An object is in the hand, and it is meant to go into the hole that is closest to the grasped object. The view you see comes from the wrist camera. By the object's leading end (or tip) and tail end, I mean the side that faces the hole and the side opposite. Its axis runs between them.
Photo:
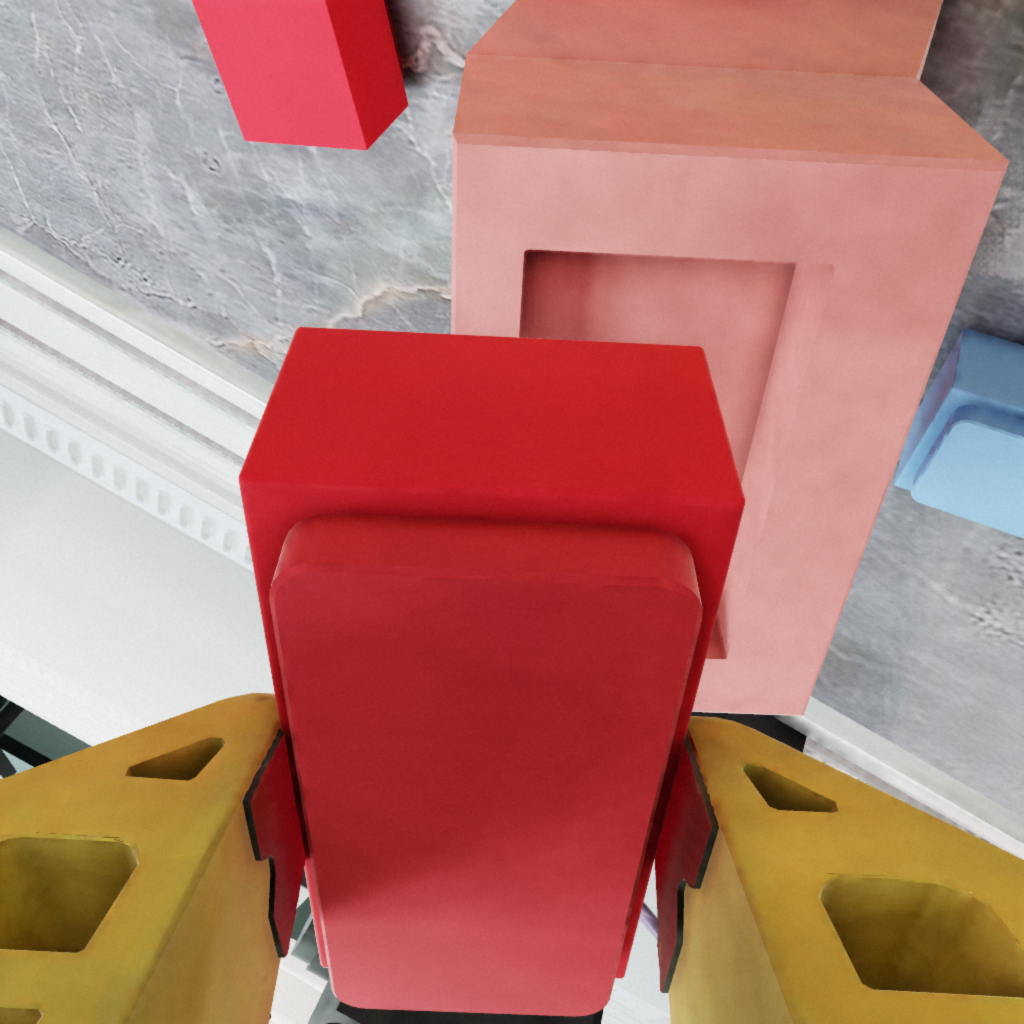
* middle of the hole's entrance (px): (641, 488)
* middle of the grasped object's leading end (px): (488, 625)
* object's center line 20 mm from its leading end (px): (479, 802)
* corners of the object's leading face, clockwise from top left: (295, 325), (705, 345), (612, 818), (347, 807)
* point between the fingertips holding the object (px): (484, 709)
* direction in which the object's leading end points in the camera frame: [0.02, -0.63, 0.77]

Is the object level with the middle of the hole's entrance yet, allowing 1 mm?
no
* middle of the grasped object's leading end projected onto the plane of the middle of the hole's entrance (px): (497, 395)

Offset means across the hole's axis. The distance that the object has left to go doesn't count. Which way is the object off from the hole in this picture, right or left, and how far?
Left, 19 mm

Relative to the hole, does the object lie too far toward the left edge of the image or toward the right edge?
It lies too far toward the left edge.

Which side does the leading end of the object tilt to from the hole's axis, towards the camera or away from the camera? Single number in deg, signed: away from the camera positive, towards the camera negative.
0.0

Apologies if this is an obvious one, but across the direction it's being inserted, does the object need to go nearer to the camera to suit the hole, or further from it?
further
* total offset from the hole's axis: 25 mm
